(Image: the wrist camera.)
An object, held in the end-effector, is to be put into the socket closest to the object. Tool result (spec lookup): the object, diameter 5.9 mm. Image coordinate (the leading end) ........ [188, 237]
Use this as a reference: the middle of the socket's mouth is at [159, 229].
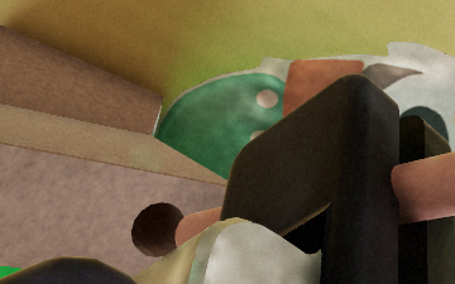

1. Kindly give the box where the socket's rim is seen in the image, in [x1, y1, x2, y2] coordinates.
[131, 202, 185, 257]

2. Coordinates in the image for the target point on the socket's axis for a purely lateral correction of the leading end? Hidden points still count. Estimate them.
[184, 252]

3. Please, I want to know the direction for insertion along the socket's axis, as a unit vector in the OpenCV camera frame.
[-0.51, -0.09, 0.85]

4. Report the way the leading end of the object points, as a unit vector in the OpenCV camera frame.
[-0.69, 0.26, 0.67]

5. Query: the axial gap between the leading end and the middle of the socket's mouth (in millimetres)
10.9 mm

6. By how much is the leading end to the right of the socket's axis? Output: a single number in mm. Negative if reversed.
0.6

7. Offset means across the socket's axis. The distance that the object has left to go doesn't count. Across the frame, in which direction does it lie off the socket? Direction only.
right

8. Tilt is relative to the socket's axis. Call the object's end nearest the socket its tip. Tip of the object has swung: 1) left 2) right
1

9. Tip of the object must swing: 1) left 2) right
2

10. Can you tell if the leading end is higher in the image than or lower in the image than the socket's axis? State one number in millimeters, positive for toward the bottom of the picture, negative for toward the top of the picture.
-1.8

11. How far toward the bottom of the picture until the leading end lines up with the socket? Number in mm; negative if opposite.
1.8

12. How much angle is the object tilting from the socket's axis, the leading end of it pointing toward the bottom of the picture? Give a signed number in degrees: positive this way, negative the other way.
19

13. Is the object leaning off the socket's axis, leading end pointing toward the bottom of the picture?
yes

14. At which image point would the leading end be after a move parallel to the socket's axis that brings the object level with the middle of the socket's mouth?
[162, 216]

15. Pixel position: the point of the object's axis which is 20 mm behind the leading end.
[282, 218]

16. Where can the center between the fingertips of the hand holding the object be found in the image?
[343, 144]

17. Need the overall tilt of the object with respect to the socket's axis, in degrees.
25°
